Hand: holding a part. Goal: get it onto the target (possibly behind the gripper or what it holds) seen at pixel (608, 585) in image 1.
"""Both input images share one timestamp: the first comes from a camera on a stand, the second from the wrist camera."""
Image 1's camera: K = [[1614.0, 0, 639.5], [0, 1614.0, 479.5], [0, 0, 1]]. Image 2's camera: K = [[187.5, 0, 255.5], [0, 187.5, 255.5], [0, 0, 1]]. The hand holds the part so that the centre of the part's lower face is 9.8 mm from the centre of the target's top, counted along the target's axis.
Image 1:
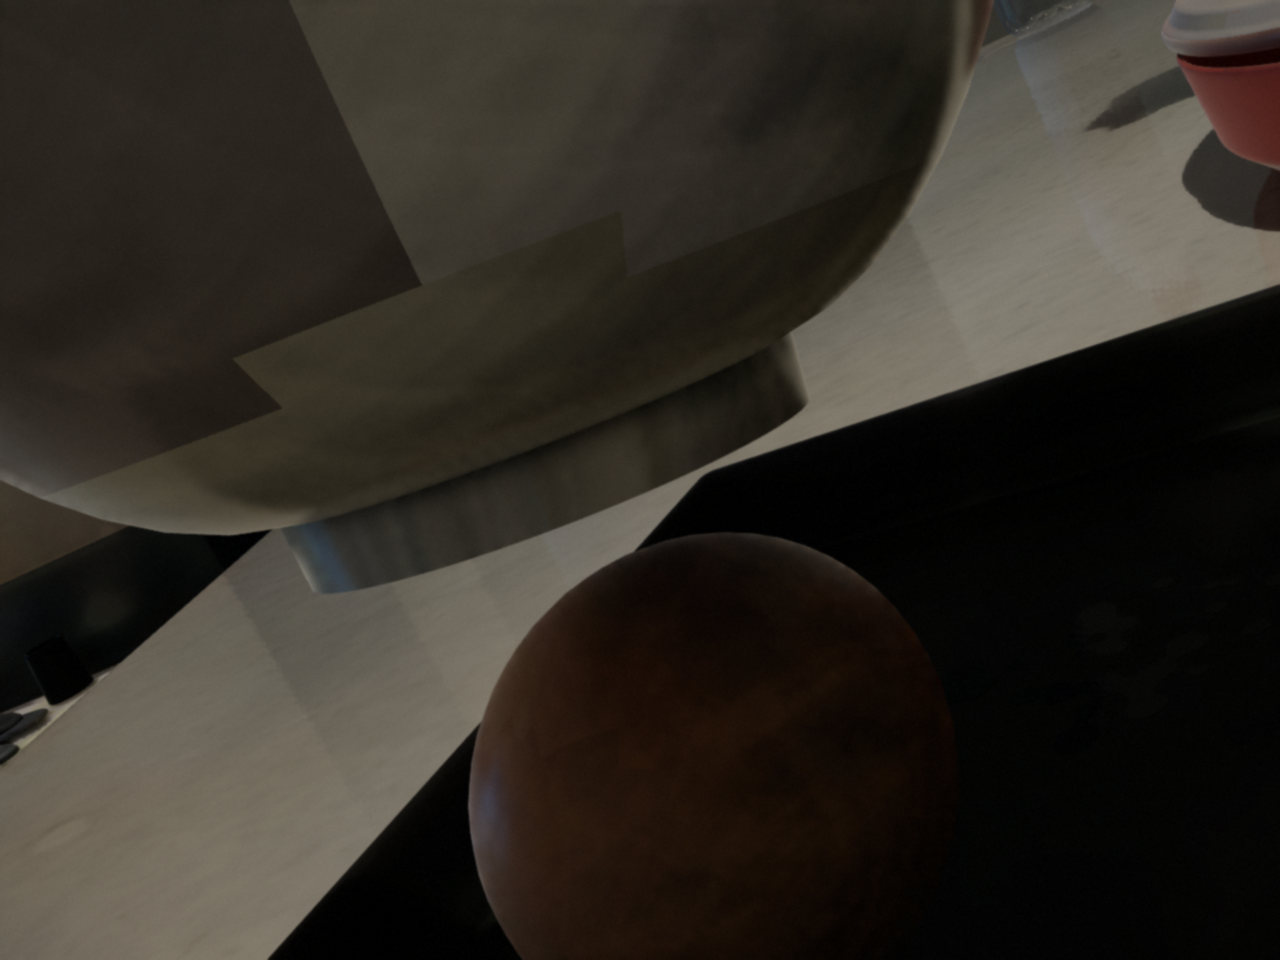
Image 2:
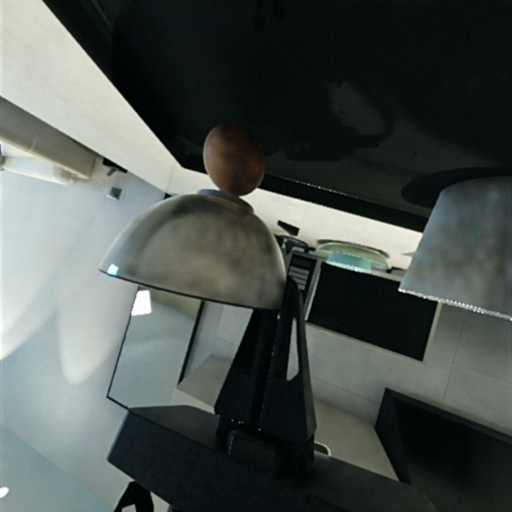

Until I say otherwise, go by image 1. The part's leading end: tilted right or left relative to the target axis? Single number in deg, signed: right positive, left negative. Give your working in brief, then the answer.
Leading end at [560, 487]
30 mm back along its center line: [431, 153]
If it were straight, that would be at [392, 168]
The difference has a component of 41.7 px right
At about 12.16 px/mm, that's 41.7 / 12.16 = 3.4 mm
Its back end leans asin(3.4 / 30) = 7° that way, so its leading end points left
So: -7
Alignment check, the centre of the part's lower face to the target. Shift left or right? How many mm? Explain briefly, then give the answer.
Leading end at [560, 487], target at [608, 585]
Gap along the axis ≈ 9.8 mm
Pushed straight on, it lands at [612, 585]
Its miss has a component of 3.4 px right
Scale that way ≈ 11.49 px/mm
Offset = 3.4 / 11.49 = 0.3 mm
So: left, 0.3 mm
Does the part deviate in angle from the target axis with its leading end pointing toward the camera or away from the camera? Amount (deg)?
toward, 5 deg
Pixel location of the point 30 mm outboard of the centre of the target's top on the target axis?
[446, 278]
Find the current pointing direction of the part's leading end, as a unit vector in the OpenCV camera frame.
[0.35, 0.93, 0.13]
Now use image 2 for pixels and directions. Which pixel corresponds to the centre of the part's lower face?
[225, 205]
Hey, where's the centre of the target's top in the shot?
[228, 192]
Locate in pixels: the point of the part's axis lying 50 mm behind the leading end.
[207, 269]
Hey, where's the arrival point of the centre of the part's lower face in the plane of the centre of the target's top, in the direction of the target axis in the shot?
[229, 192]
